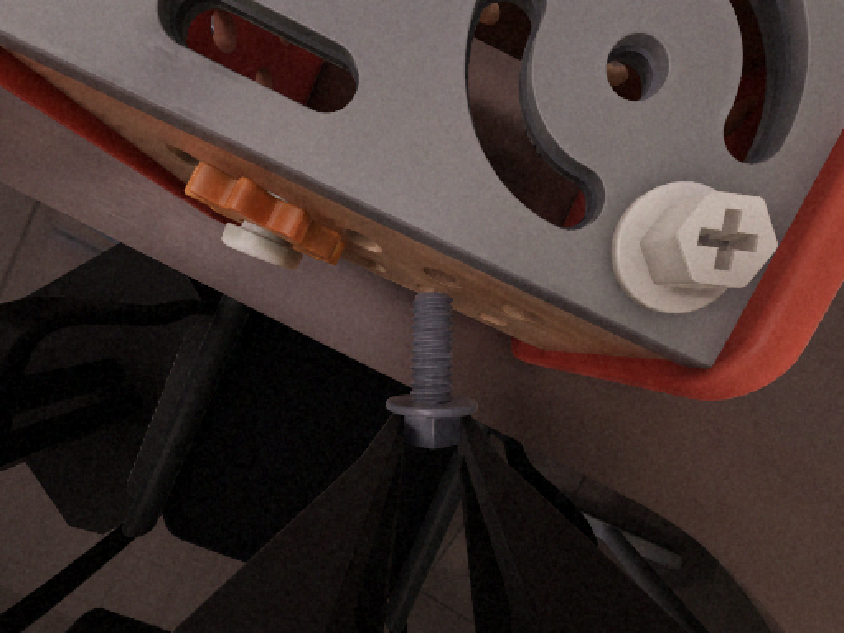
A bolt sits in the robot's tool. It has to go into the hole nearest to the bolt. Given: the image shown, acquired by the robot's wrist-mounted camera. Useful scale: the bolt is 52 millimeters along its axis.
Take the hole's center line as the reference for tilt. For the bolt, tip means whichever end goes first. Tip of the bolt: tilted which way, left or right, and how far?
23° to the left

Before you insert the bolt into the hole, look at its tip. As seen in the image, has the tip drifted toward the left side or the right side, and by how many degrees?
The left side, 23 degrees
